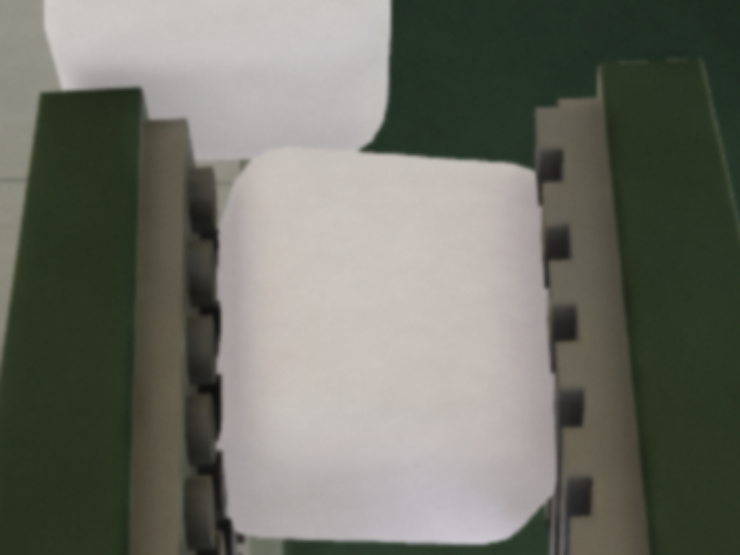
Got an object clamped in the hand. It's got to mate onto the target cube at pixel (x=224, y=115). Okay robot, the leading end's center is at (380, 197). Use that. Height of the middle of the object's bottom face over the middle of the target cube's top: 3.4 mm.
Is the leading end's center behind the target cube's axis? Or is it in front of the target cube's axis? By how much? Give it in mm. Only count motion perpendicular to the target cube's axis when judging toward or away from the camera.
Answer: 2.7 mm behind
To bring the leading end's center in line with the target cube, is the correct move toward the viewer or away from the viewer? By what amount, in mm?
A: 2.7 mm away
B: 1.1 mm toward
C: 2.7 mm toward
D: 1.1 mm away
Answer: C
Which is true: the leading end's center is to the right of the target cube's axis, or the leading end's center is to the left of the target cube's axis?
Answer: right
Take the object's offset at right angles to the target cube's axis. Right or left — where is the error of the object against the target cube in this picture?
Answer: Right
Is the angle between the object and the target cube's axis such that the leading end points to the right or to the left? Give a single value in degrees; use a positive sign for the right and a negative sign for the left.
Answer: 0
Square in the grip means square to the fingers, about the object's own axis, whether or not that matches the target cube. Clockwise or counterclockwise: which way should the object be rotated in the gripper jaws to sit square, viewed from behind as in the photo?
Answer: Counterclockwise
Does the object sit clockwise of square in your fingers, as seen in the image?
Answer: Yes
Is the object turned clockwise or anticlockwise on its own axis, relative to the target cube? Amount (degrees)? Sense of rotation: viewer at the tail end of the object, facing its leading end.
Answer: 11 degrees clockwise
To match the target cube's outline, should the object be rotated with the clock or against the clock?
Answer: against
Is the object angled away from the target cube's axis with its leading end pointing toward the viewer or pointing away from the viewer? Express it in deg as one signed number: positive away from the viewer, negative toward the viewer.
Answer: 7
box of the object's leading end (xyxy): [205, 126, 567, 260]
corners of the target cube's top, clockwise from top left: (54, 58), (383, 48), (375, 167), (83, 176)
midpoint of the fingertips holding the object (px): (382, 275)
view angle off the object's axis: 63 degrees
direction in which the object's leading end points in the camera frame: [-0.03, -0.89, 0.46]
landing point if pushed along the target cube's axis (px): (377, 131)
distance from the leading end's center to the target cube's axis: 7.9 mm
